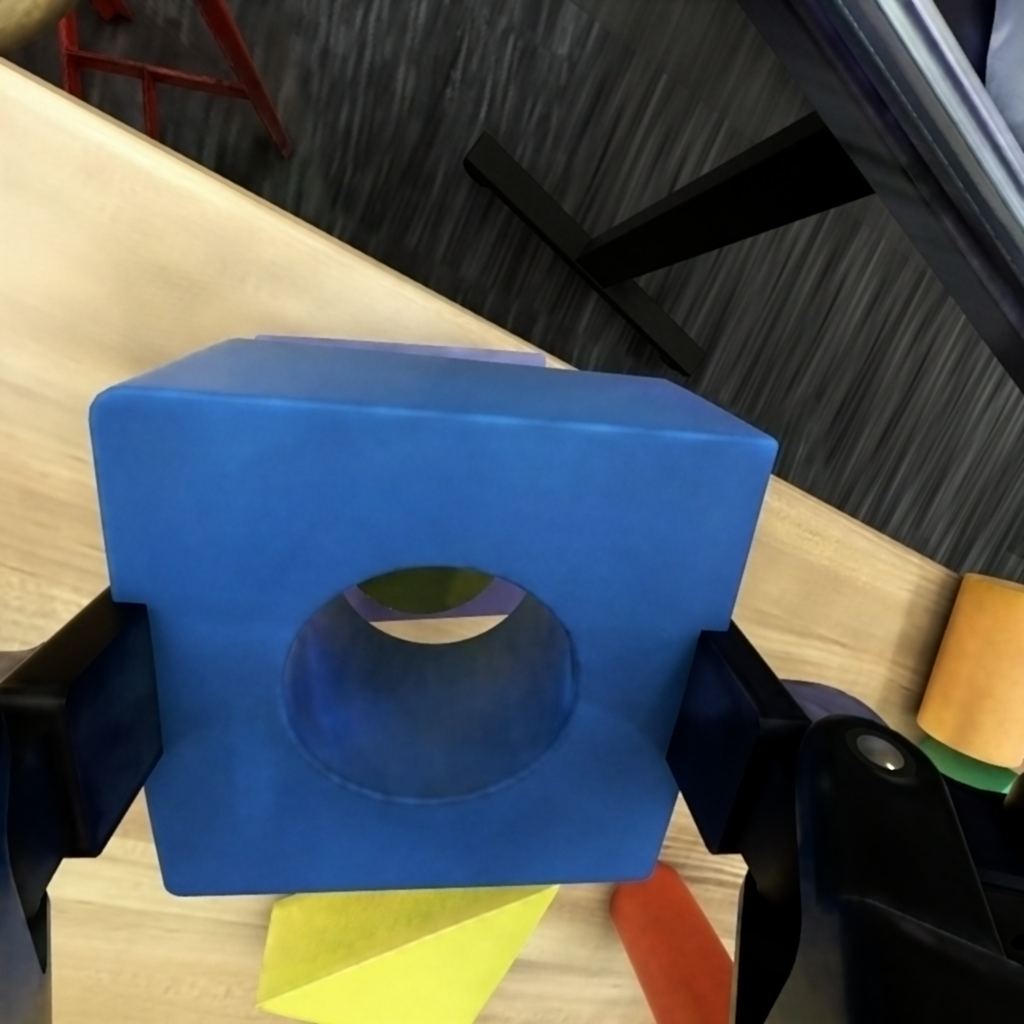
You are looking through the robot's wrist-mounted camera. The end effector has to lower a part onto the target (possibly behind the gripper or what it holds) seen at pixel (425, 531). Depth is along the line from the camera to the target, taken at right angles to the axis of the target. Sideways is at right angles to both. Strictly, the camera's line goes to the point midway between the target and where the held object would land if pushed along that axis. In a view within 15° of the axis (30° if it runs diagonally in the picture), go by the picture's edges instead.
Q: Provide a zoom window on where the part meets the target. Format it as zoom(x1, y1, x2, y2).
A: zoom(130, 180, 730, 780)
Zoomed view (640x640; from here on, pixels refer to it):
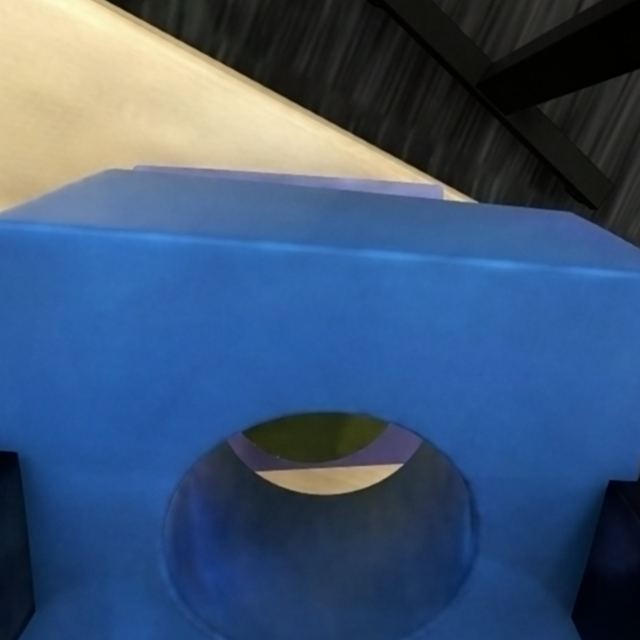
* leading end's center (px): (329, 405)
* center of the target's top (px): (315, 374)
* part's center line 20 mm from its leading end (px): (328, 468)
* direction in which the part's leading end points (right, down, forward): [-0.11, -0.39, 0.91]
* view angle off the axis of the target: 16°
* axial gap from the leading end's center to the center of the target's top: 14.3 mm
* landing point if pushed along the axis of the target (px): (319, 384)

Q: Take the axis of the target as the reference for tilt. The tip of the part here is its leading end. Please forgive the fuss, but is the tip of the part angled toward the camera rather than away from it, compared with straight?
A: Yes

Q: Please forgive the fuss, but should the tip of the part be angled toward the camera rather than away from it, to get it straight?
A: No

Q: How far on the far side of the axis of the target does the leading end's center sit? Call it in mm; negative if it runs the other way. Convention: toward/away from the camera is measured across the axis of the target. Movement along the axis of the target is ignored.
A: +2.2

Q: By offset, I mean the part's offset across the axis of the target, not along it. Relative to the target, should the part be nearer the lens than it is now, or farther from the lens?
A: Nearer

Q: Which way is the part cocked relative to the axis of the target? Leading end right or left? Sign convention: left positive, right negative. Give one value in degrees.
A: -12
